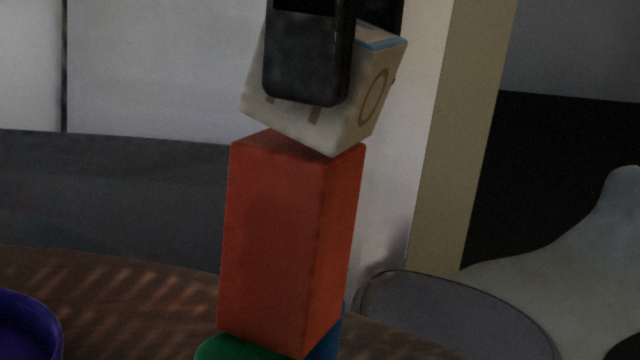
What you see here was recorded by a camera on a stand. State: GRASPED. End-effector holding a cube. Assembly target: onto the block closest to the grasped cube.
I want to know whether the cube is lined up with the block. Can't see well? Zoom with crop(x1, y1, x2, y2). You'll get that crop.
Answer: crop(140, 0, 430, 290)
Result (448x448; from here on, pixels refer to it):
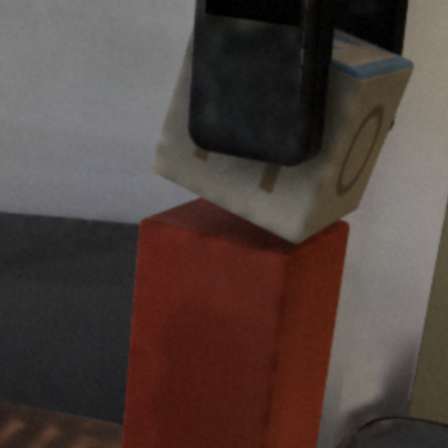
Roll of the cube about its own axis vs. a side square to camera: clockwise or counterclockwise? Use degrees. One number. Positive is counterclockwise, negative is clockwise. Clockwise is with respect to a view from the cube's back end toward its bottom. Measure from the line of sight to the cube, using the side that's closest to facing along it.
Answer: -19
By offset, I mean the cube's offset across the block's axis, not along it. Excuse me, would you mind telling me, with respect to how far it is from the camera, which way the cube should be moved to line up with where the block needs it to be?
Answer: Nearer the camera
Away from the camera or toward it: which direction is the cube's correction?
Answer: Toward the camera.
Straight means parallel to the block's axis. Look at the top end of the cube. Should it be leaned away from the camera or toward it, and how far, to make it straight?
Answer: Away from the camera, 5 degrees
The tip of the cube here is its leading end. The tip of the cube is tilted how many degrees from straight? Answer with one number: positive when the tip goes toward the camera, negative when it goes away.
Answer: -5°
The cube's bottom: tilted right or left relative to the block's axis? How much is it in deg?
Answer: left, 12 degrees
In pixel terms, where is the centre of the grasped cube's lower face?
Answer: [257, 192]
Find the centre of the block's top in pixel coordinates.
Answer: [249, 219]
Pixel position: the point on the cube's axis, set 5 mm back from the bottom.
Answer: [265, 168]
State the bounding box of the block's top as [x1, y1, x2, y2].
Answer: [136, 188, 353, 257]
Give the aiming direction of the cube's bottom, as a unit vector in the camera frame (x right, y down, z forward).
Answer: [-0.32, 0.86, 0.40]
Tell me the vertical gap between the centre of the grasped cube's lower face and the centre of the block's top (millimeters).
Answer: 5 mm
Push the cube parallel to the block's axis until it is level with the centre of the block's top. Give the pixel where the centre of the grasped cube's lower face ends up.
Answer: [254, 217]
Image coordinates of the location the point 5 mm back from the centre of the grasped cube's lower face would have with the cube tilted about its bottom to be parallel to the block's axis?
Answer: [260, 166]
